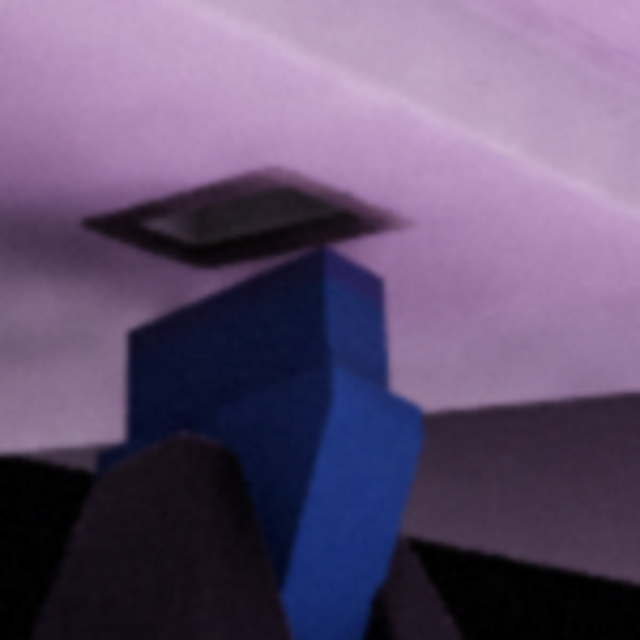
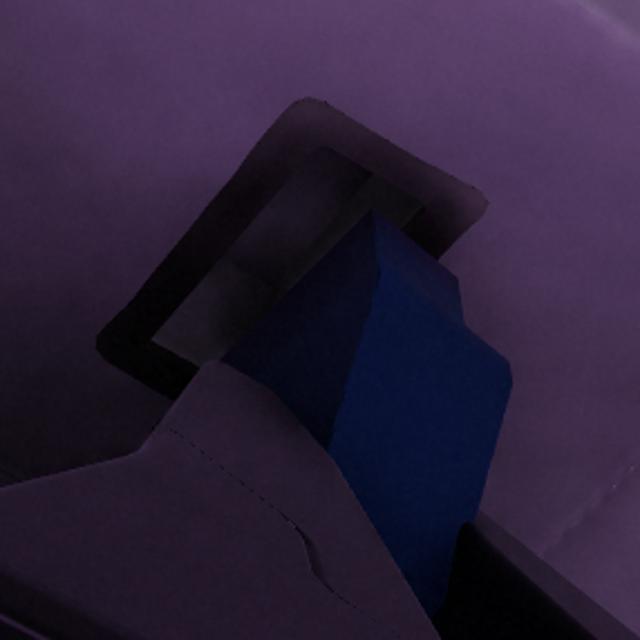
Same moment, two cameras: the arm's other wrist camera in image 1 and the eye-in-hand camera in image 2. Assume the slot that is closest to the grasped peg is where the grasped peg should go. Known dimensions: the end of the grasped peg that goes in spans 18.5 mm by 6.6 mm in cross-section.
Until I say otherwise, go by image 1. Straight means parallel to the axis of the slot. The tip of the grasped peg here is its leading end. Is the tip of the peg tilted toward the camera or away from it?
away

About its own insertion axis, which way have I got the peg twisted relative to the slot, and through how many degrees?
Clockwise, through 8 degrees.

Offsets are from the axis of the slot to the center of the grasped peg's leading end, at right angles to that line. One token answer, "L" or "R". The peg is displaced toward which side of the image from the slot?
R

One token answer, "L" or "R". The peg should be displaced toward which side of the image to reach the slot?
L

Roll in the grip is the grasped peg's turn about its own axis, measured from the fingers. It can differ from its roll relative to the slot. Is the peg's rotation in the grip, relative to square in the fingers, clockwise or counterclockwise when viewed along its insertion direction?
Clockwise

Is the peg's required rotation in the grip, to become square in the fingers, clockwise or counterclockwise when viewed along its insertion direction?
Counterclockwise

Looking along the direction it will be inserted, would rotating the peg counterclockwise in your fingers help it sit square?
Yes

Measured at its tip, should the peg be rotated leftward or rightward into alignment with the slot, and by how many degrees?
Rightward, 9°

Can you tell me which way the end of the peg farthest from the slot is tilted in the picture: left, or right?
Right

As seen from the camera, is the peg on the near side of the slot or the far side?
far

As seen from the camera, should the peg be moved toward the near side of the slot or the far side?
near
